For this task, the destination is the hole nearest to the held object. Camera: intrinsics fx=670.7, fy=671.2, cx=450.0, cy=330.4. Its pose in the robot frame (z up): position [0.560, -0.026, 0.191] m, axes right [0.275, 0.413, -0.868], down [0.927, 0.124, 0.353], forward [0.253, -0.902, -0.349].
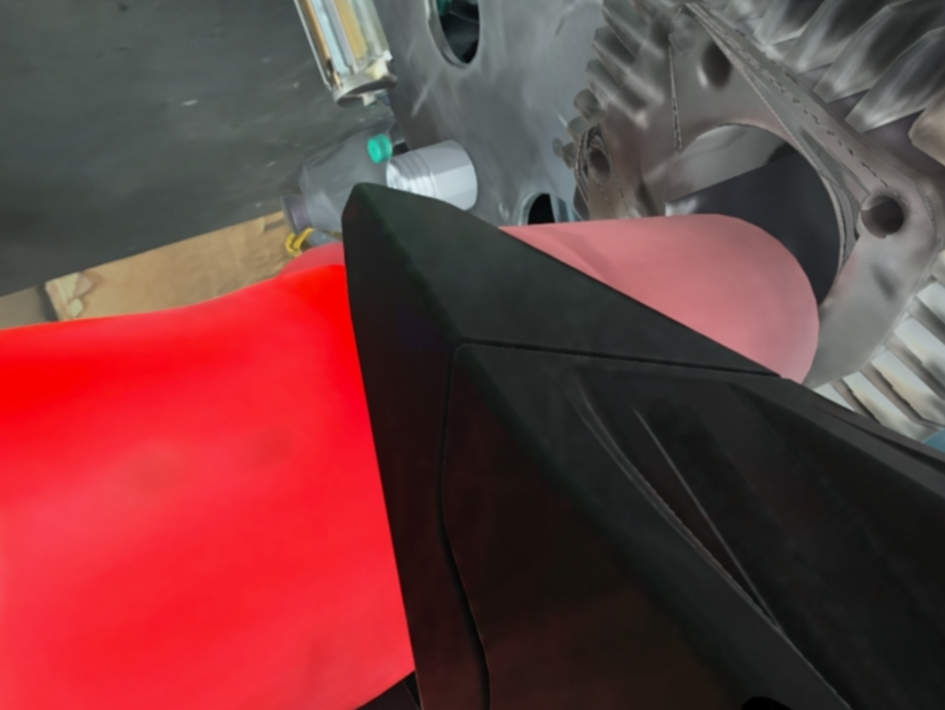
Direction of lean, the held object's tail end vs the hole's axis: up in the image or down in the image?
Up
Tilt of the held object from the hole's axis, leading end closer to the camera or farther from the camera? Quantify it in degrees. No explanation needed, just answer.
27° farther
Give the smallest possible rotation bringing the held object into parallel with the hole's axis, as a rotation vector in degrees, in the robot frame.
[24, 13, 0]
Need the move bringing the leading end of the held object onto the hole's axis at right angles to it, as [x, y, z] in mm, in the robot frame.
[-13.7, -5.4, 0.0]
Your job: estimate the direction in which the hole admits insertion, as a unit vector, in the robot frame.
[0.00, 0.00, -1.00]
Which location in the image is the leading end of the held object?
(700, 322)
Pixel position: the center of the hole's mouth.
(739, 232)
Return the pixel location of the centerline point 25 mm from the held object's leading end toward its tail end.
(647, 342)
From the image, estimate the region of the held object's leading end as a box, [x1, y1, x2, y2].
[604, 213, 819, 426]
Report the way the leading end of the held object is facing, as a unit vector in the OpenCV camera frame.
[0.67, -0.16, 0.73]
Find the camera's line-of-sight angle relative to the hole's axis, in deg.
45
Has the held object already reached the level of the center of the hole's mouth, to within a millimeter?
No
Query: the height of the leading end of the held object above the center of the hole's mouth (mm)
21.0
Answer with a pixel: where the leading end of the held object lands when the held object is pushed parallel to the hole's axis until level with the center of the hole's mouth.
(768, 290)
